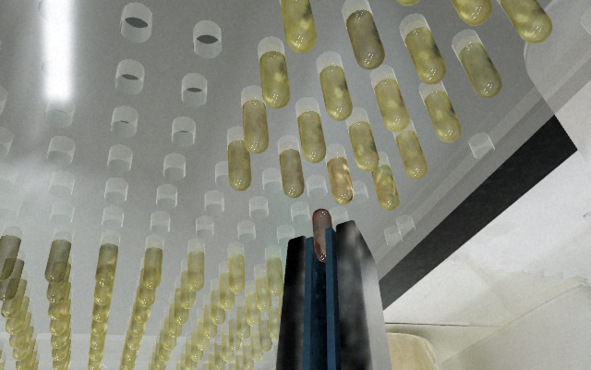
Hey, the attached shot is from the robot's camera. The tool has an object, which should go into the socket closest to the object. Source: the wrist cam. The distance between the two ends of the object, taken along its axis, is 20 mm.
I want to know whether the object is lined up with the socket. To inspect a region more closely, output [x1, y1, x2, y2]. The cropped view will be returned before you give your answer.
[270, 170, 410, 310]
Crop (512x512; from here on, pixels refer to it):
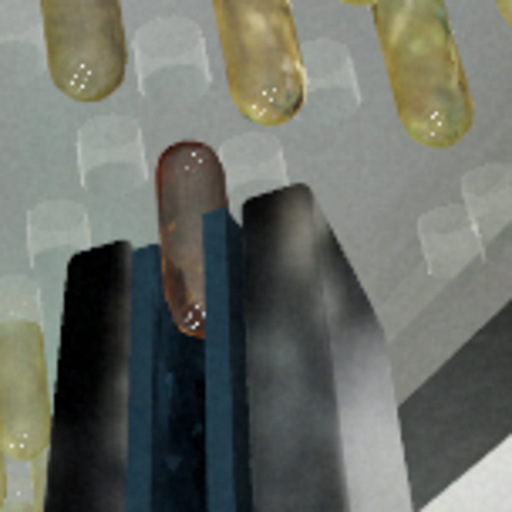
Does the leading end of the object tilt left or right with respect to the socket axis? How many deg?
3 degrees right
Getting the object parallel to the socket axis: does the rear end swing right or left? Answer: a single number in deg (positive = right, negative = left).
3
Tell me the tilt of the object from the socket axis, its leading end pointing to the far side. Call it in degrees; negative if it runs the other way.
8
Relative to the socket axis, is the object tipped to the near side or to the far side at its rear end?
Near side
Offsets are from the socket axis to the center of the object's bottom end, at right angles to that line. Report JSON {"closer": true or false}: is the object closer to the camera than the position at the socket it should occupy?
{"closer": false}
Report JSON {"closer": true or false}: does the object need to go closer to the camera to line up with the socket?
{"closer": true}
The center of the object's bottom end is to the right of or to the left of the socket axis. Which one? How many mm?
0.1 mm right
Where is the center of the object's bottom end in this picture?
(186, 148)
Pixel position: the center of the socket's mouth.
(175, 85)
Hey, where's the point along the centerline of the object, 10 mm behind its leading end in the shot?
(195, 237)
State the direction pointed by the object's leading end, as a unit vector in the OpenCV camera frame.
[-0.04, -0.71, 0.70]
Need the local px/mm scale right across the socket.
11.2
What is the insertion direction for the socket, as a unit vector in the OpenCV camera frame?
[-0.11, -0.79, 0.60]
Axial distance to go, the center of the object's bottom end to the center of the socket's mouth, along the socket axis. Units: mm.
5.8 mm
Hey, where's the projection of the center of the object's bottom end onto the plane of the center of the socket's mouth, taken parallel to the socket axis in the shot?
(177, 95)
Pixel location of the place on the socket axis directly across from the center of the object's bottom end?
(184, 138)
